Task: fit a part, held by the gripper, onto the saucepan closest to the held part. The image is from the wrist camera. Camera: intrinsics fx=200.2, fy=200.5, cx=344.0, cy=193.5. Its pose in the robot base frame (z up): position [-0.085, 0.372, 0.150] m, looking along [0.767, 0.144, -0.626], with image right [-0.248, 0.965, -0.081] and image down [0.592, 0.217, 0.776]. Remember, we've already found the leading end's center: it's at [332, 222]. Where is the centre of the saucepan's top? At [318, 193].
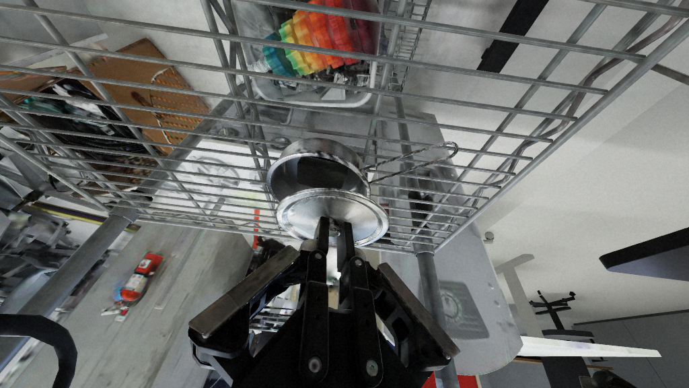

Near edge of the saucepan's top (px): [323, 154]
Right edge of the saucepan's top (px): [369, 202]
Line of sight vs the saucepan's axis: 52°
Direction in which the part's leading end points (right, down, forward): [0.06, -0.78, 0.62]
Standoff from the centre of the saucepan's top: 27.0 mm
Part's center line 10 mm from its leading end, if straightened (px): [331, 233]
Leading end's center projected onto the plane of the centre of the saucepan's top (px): [335, 199]
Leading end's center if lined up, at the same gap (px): [313, 217]
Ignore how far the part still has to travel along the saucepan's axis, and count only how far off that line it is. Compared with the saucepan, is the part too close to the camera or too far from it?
Too far
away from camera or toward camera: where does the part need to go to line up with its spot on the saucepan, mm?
toward camera, 4.0 mm
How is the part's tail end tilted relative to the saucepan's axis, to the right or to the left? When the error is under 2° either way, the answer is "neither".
neither
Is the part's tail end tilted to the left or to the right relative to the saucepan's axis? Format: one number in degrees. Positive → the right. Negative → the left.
1
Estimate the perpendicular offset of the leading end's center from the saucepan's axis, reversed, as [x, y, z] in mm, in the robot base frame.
[-2.6, -17.5, 0.0]
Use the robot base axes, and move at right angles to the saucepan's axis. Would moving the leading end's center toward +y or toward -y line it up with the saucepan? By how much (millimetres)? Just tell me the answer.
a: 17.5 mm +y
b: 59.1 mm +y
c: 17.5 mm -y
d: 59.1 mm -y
c
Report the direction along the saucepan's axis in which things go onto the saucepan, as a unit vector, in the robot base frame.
[0.00, 0.00, -1.00]
